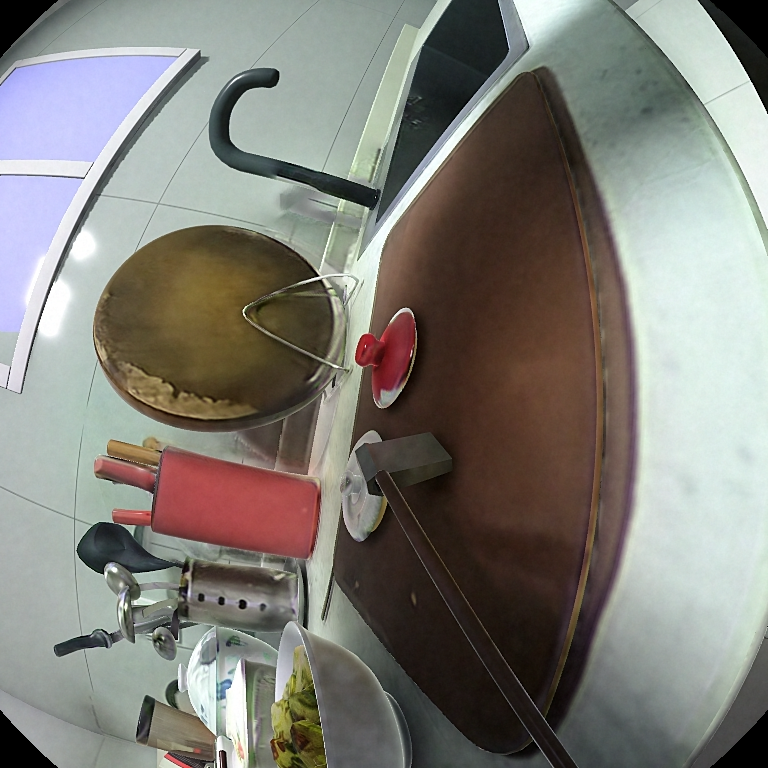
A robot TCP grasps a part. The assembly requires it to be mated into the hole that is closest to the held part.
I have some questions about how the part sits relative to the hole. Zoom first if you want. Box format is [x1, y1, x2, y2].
[330, 430, 430, 530]
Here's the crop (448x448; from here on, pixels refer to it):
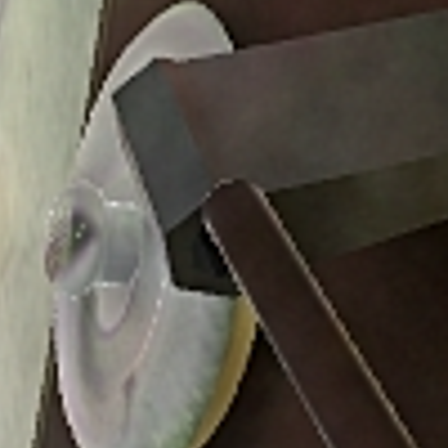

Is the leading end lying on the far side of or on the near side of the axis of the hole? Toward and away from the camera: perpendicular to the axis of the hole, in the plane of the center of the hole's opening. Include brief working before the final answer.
Leading end at (227, 195), hole at (226, 247)
Gap along the axis ≈ 1.6 mm
Pushed straight in, it lands at (223, 187)
Its miss has a component of 56.5 px to the near side
Scale that way ≈ 7.66 px/mm
Offset = 56.5 / 7.66 = 7.4 mm
Answer: near side

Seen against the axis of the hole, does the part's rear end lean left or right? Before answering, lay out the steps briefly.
Leading end at (227, 195)
30 mm back along its center line: (329, 378)
If it were straight, that would be at (311, 381)
The difference has a component of 17.3 px right
At about 11.67 px/mm, that's 17.3 / 11.67 = 1.5 mm
Its rear end leans asin(1.5 / 30) = 3° that way, so its leading end points left
Answer: right

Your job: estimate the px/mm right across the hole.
9.5

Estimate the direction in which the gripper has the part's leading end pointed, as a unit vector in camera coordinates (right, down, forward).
[-0.30, -0.31, 0.90]
